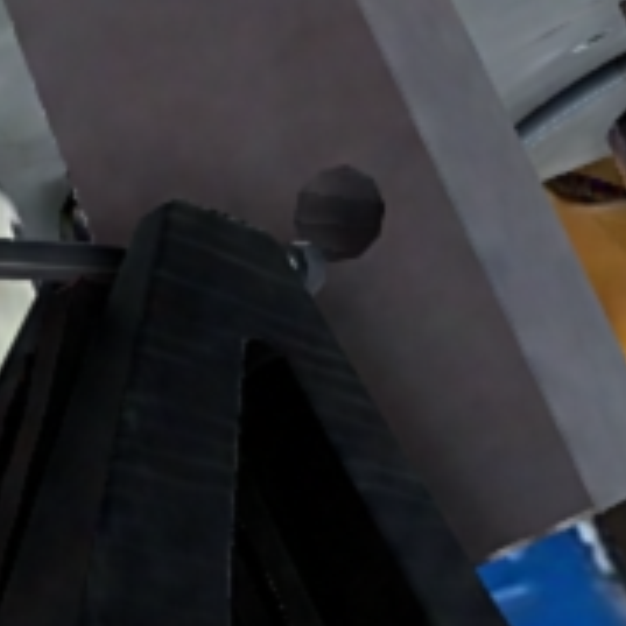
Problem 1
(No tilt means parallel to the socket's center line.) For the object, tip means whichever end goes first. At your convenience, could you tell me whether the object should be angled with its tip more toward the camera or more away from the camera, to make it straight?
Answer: Away

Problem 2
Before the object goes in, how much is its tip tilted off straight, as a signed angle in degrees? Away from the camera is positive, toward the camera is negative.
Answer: -12.1°

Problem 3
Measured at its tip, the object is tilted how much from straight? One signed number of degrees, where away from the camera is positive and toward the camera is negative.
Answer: -12.1°

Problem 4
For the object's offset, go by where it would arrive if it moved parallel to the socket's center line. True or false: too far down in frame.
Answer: True

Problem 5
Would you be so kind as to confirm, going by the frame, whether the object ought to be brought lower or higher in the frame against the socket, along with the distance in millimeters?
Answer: Higher, 4 mm

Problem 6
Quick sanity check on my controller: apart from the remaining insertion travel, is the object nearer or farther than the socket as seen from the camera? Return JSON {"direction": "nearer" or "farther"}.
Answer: {"direction": "farther"}

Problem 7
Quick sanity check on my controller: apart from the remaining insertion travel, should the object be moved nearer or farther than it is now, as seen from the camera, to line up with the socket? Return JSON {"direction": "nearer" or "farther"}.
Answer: {"direction": "nearer"}

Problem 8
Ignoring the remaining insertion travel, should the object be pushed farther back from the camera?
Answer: No.
